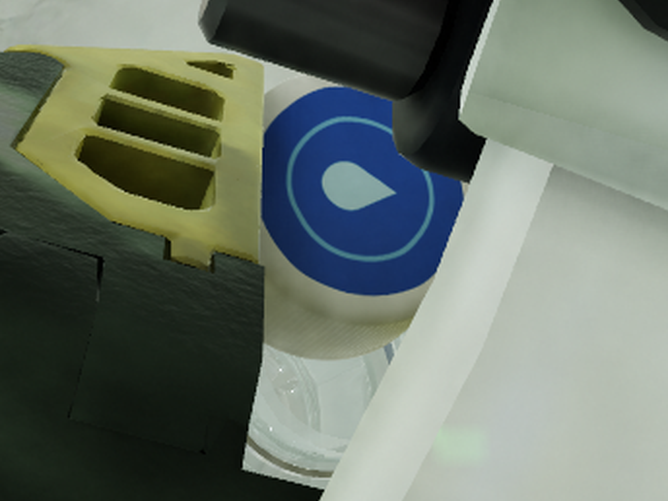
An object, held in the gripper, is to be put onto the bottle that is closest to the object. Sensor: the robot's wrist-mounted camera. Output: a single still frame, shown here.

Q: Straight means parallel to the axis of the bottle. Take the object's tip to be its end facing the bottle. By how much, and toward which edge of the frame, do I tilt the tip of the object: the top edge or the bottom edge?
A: 7.2° toward the top edge
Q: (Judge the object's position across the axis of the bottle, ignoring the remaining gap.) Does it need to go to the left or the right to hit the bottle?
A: right
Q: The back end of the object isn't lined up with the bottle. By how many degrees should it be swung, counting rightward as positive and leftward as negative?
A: -5.1°
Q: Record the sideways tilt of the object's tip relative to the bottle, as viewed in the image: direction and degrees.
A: Left, 5.1°
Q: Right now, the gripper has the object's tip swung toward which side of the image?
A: Left
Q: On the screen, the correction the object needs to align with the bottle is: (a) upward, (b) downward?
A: (b) downward
